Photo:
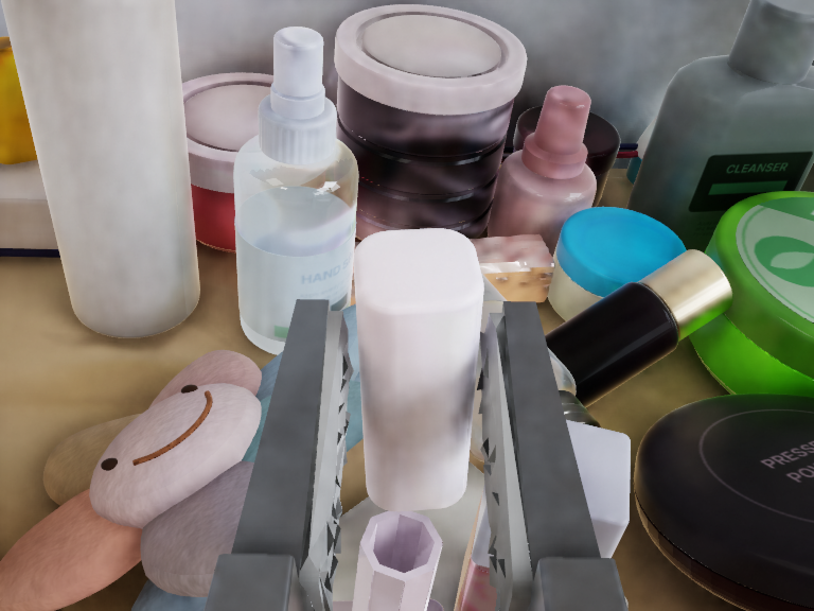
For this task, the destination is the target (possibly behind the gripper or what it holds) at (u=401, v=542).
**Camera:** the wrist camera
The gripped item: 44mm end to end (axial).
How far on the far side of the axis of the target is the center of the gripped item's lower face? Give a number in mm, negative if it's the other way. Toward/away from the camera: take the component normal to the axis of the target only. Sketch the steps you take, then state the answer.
Lower end at (414, 469), target at (401, 542)
Gap along the axis ≈ 15.3 mm
Pushed straight on, it lands at (405, 522)
Its miss has a component of 21.1 px away from the camera
Scale that way ≈ 5.01 px/mm
Offset = 21.1 / 5.01 = 4.2 mm
Final answer: 4.2
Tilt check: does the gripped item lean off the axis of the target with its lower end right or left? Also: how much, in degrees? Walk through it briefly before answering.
Lower end at (414, 469)
30 mm back along its center line: (416, 339)
If it were straight, that would be at (438, 337)
The difference has a component of 21.0 px left
At about 7.22 px/mm, that's 21.0 / 7.22 = 2.9 mm
Its top leans asin(2.9 / 30) = 6° that way, so its lower end points right
Final answer: 6° right
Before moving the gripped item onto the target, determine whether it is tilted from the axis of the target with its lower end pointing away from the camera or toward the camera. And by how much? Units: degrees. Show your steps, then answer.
Lower end at (414, 469)
30 mm back along its center line: (416, 339)
If it were straight, that would be at (438, 337)
The difference has a component of 4.6 px toward the camera
At about 4.99 px/mm, that's 4.6 / 4.99 = 0.9 mm
Its top leans asin(0.9 / 30) = 2° that way, so its lower end points away from the camera
Final answer: 2° away
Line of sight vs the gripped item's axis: 36°
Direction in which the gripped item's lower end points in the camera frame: [0.00, 0.74, 0.68]
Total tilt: 6°
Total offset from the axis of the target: 4.2 mm
